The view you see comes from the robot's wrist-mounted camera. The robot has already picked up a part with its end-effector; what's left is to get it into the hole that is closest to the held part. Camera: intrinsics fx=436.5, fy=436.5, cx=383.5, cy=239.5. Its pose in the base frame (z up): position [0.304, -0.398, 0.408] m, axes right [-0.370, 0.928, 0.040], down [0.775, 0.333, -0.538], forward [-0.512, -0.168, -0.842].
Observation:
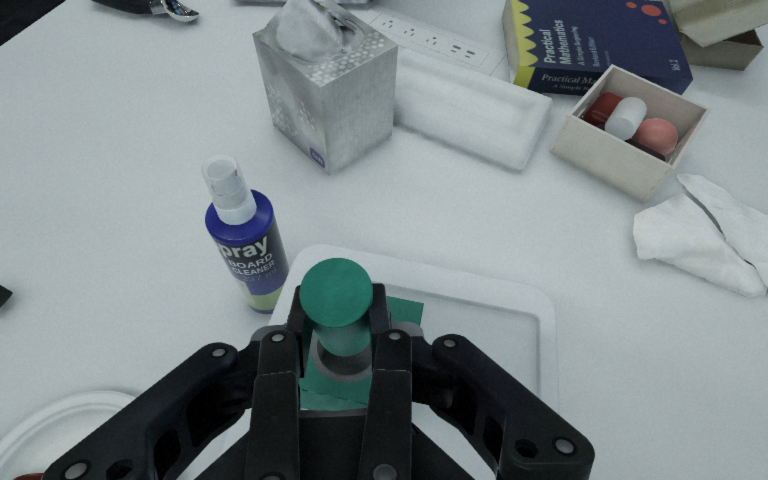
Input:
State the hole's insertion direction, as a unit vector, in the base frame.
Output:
[0.00, 0.00, -1.00]
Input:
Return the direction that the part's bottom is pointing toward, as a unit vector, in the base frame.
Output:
[-0.13, -0.03, -0.99]
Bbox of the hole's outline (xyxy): [316, 315, 378, 375]
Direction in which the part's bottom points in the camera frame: [-0.02, 0.43, 0.90]
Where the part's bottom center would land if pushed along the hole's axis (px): (347, 343)
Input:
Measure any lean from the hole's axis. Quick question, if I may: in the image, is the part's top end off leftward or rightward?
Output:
It is off 2° leftward.
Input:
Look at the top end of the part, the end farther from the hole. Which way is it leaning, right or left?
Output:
Left
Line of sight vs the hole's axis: 19°
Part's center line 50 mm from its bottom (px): (338, 298)
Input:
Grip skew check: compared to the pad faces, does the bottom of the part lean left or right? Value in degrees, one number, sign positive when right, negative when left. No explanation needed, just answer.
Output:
2
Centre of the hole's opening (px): (347, 344)
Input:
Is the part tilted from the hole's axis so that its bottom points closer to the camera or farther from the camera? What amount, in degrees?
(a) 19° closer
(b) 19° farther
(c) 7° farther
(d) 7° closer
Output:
c
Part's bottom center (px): (345, 328)
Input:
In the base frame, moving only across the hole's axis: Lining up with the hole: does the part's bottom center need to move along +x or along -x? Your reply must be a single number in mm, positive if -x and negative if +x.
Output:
-0.3
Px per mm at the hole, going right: 1.8
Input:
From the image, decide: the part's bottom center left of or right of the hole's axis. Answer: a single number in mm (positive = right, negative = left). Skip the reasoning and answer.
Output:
-0.3
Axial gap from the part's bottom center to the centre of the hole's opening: 23.8 mm
